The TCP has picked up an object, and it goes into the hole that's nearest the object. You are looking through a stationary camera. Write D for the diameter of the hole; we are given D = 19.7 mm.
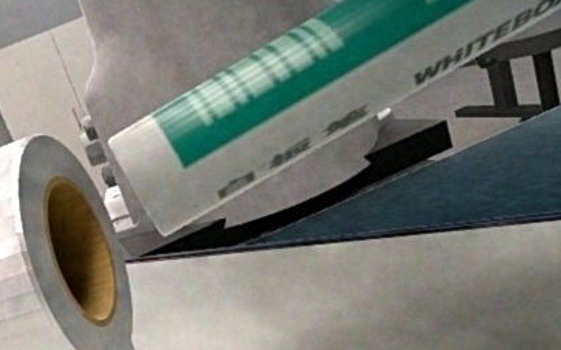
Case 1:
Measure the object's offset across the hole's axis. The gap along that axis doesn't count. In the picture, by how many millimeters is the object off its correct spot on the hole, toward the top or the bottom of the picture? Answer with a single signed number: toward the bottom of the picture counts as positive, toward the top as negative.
-6.0 mm

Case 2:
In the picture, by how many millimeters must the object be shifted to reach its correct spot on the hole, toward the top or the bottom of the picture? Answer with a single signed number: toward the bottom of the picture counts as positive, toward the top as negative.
+6.0 mm

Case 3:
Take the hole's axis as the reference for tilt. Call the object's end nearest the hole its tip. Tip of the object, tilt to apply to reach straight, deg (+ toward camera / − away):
-11.7°

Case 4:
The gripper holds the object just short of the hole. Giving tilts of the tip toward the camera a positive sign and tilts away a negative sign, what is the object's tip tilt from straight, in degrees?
+11.7°

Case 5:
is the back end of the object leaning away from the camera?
yes

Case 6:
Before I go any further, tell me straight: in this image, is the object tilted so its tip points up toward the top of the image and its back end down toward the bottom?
No

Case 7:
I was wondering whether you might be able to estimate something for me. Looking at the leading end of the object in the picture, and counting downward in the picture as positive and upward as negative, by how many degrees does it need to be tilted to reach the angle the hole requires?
-11.7°

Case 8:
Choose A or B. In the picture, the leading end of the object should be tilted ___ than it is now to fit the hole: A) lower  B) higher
B

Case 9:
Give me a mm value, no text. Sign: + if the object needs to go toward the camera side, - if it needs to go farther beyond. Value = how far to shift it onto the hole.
10.5

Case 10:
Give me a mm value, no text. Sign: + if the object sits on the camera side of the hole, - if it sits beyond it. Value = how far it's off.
-10.5

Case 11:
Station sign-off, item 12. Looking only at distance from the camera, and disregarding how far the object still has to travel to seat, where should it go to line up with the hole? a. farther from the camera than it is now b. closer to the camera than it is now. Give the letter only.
b
